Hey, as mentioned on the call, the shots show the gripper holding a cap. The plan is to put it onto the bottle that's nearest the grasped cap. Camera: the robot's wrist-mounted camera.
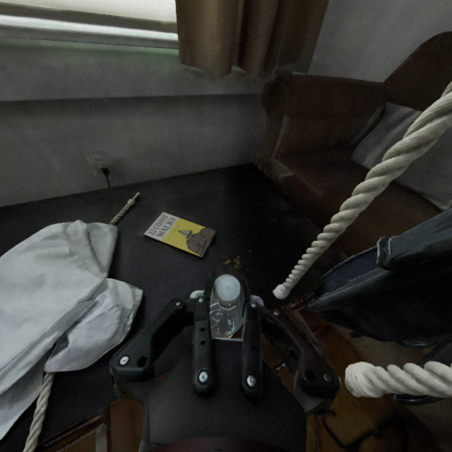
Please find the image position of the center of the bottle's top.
(227, 296)

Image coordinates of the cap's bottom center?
(226, 290)

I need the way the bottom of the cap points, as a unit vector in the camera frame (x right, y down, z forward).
[-0.06, 0.58, 0.81]

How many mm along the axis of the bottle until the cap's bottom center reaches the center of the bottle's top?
Can't tell exactly from this far: about 0 to 13 mm. A closer look would help.

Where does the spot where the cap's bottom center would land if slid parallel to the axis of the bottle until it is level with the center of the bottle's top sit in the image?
(226, 291)

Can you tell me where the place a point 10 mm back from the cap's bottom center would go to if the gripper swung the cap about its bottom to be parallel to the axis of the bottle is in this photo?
(227, 287)

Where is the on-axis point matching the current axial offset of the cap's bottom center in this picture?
(228, 296)

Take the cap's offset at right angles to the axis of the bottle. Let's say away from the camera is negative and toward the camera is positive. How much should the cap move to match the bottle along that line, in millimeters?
+5.2 mm

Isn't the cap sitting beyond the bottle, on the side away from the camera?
Yes
